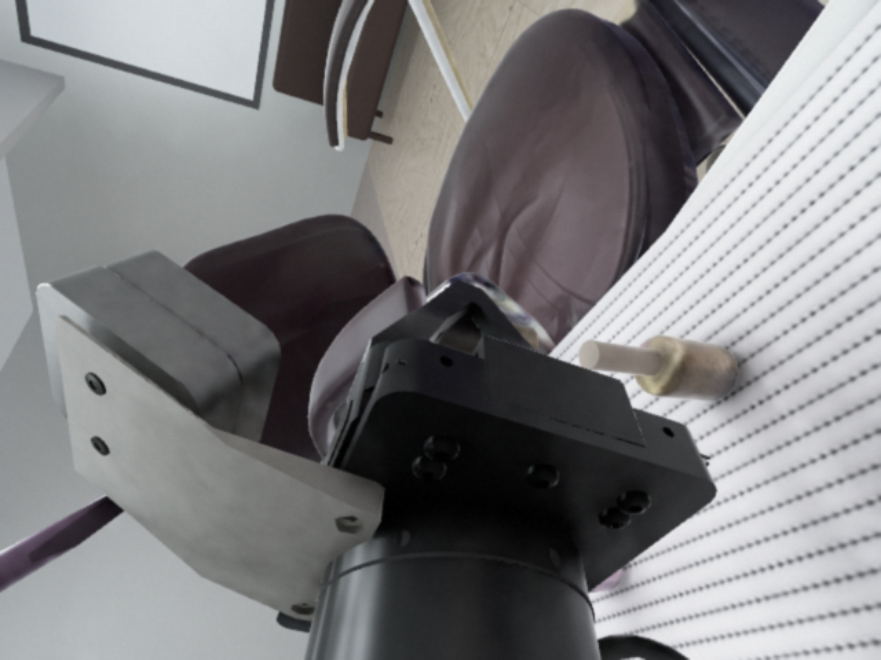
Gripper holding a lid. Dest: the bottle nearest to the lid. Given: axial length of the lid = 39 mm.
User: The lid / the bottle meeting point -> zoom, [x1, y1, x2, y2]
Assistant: [430, 270, 640, 480]
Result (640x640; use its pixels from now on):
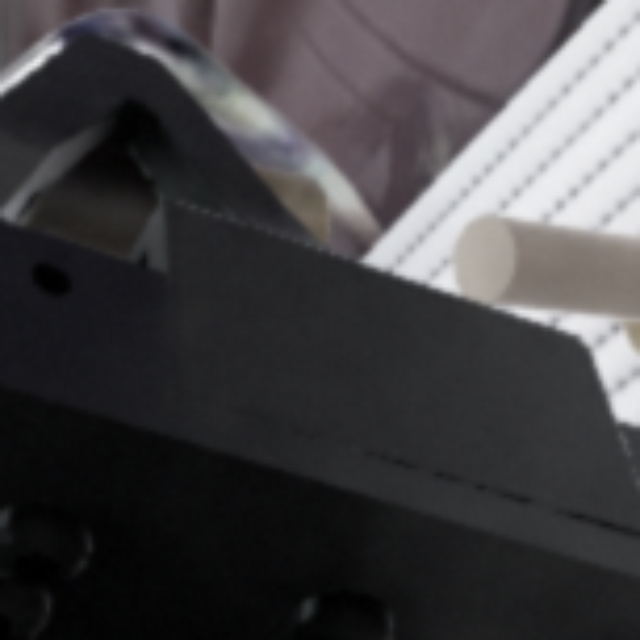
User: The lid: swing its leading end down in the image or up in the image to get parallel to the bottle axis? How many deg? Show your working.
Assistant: Leading end at (299, 237)
30 mm back along its center line: (84, 189)
If it were straight, that would be at (90, 210)
The difference has a component of 20.7 px up in the image
At about 8.34 px/mm, that's 20.7 / 8.34 = 2.5 mm
Its tail end leans asin(2.5 / 30) = 5° that way, so its leading end points down in the image
Answer: up, 5°
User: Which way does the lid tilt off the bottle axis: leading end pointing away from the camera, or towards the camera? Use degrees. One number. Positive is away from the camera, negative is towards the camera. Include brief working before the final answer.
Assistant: Leading end at (299, 237)
30 mm back along its center line: (84, 189)
If it were straight, that would be at (90, 210)
The difference has a component of 9.8 px away from the camera
At about 3.7 px/mm, that's 9.8 / 3.7 = 2.6 mm
Its tail end leans asin(2.6 / 30) = 5° that way, so its leading end points towards the camera
Answer: -5
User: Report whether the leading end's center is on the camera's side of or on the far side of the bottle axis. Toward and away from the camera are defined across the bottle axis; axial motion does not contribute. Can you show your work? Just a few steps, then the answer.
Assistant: Leading end at (299, 237), bottle at (483, 259)
Gap along the axis ≈ 25.7 mm
Pushed straight on, it lands at (458, 257)
Its miss has a component of 24.9 px away from the camera
Scale that way ≈ 5.13 px/mm
Offset = 24.9 / 5.13 = 4.9 mm
Answer: far side
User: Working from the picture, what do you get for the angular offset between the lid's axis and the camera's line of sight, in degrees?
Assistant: 61°
